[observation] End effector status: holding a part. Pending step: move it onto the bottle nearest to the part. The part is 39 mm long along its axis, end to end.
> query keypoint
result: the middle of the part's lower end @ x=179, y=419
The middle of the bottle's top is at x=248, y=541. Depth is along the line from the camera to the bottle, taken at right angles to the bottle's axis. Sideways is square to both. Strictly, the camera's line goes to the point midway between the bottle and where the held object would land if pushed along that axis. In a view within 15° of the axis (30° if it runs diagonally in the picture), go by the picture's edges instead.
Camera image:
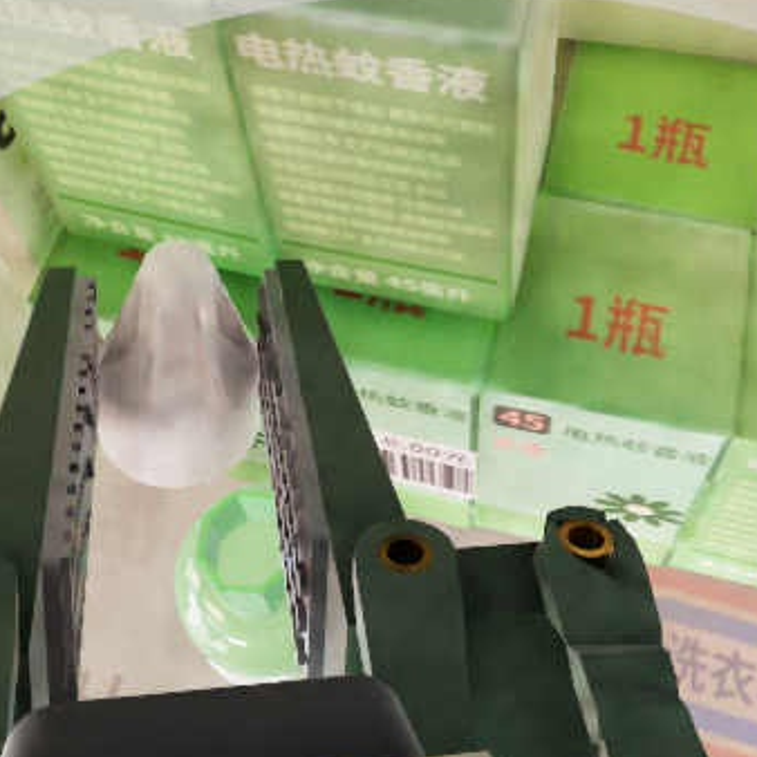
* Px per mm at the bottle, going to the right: 5.2

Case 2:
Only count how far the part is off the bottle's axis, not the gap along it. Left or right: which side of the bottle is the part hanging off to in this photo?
left
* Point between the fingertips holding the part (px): x=178, y=336
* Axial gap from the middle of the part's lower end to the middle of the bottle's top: 50.1 mm
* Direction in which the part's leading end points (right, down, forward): [-0.10, 0.76, 0.64]

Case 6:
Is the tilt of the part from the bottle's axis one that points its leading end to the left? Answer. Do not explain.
Yes

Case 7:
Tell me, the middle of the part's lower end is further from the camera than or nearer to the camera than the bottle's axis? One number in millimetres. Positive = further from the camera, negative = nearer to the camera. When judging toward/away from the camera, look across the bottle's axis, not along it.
+8.1

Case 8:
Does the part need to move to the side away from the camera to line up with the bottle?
No
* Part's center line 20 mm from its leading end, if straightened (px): x=155, y=373
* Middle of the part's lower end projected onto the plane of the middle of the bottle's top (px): x=225, y=509

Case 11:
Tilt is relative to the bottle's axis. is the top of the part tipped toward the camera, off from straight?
no
